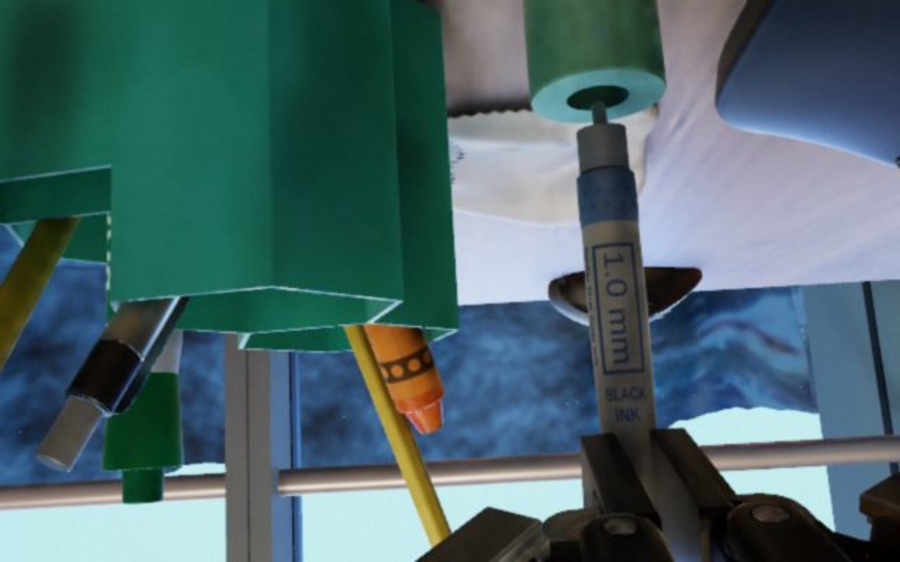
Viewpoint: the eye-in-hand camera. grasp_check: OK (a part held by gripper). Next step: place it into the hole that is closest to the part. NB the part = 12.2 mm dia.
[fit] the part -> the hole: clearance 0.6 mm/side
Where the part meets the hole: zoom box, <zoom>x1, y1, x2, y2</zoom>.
<zoom>430, 10, 740, 320</zoom>
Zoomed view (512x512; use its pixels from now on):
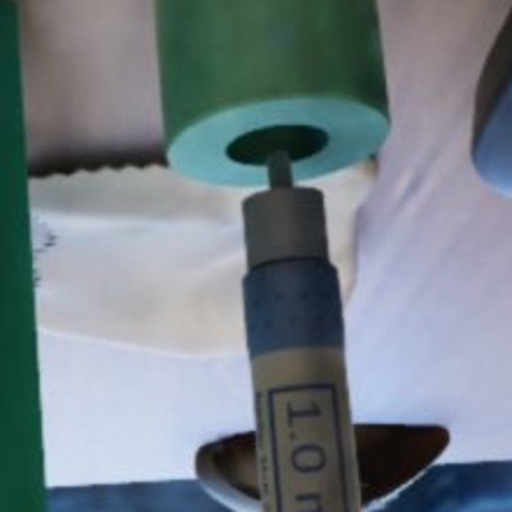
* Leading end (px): (277, 151)
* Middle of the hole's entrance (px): (277, 145)
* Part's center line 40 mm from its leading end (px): (305, 458)
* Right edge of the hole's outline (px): (329, 138)
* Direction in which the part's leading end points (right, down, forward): [-0.06, -0.99, 0.14]
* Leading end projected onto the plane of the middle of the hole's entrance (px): (276, 136)
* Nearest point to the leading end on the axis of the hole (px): (278, 160)
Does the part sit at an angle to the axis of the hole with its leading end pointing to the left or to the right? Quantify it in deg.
0 degrees
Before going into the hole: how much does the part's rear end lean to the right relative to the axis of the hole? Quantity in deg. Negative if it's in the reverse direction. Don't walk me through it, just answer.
0
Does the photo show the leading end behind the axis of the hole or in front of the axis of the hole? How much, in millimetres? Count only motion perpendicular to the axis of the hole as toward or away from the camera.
In front, 3 mm
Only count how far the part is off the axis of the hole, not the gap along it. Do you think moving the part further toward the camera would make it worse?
Yes
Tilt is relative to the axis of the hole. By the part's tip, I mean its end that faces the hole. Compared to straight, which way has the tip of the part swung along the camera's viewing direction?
Toward the camera
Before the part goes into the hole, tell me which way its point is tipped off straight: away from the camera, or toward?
Toward
